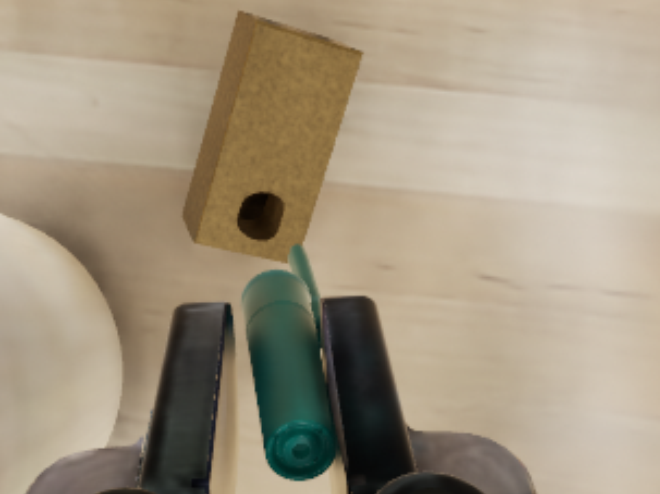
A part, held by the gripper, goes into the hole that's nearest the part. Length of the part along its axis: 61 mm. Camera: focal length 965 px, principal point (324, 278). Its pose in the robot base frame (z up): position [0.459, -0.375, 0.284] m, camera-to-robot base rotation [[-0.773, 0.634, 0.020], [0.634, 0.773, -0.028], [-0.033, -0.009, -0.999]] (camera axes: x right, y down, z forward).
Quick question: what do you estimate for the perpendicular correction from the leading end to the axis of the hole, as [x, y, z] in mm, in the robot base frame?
[1.7, 2.9, -1.5]
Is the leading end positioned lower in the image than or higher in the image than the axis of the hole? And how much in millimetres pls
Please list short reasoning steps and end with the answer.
Leading end at (296, 251), hole at (260, 216)
Gap along the axis ≈ 32.5 mm
Pushed straight in, it lands at (256, 198)
Its miss has a component of 18.0 px up in the image
Scale that way ≈ 4.93 px/mm
Offset = 18.0 / 4.93 = 3.7 mm
Final answer: Higher, 3.7 mm
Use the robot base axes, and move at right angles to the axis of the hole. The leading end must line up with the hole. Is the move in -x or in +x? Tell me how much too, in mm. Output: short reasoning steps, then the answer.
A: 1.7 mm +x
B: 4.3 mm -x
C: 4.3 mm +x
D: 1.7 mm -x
Move right ≈ 0.6 mm, along [-0.80, 0.53, -0.27]
Move down in the image ≈ 3.7 mm, along [0.60, 0.71, -0.37]
x: 0.6 × -0.8 + 3.7 × 0.6 = 1.7 mm
Final answer: A
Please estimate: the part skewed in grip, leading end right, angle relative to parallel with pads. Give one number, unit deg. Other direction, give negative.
-3
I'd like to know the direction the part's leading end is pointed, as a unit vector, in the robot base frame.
[-0.15, -0.39, -0.91]
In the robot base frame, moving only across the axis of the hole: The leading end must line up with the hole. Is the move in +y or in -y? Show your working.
Move right ≈ 0.6 mm, along [-0.80, 0.53, -0.27]
Move down in the image ≈ 3.7 mm, along [0.60, 0.71, -0.37]
y: 0.6 × 0.53 + 3.7 × 0.71 = 2.9 mm
Final answer: +y
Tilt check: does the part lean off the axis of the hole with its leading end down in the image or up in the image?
Up
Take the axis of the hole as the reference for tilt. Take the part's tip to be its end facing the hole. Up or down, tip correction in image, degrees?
Down 2°
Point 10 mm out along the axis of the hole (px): (271, 231)
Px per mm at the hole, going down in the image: 4.9
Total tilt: 9°
